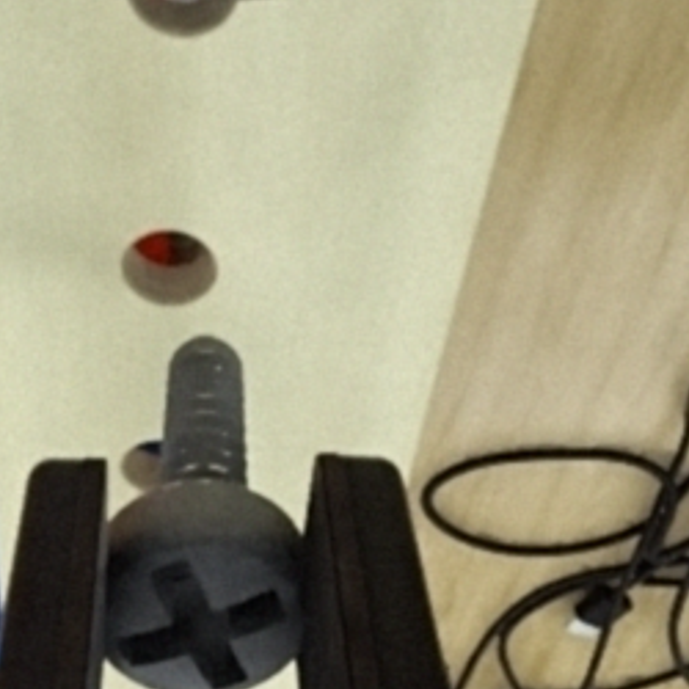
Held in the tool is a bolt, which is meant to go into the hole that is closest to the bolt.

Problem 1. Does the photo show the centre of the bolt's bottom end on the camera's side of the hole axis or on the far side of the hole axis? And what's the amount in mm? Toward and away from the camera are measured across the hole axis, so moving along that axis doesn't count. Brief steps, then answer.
Leading end at (206, 352), hole at (169, 269)
Gap along the axis ≈ 18.7 mm
Pushed straight in, it lands at (208, 261)
Its miss has a component of 10.2 px towards the camera
Scale that way ≈ 5.88 px/mm
Offset = 10.2 / 5.88 = 1.7 mm
So: Camera's side, 1.7 mm

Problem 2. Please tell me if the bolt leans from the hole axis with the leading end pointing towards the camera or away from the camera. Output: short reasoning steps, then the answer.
If it were straight, the bolt would be seen about 42° from end-on
It's seen about 28° from end-on
Its back end leans 42 - 28 = 14° towards the camera, so its leading end points away from the camera
So: Away

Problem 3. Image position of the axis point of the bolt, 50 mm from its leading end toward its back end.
(200, 628)

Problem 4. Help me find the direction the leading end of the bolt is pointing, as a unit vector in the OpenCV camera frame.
[-0.05, -0.49, 0.87]

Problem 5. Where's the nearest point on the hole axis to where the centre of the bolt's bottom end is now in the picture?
(163, 361)
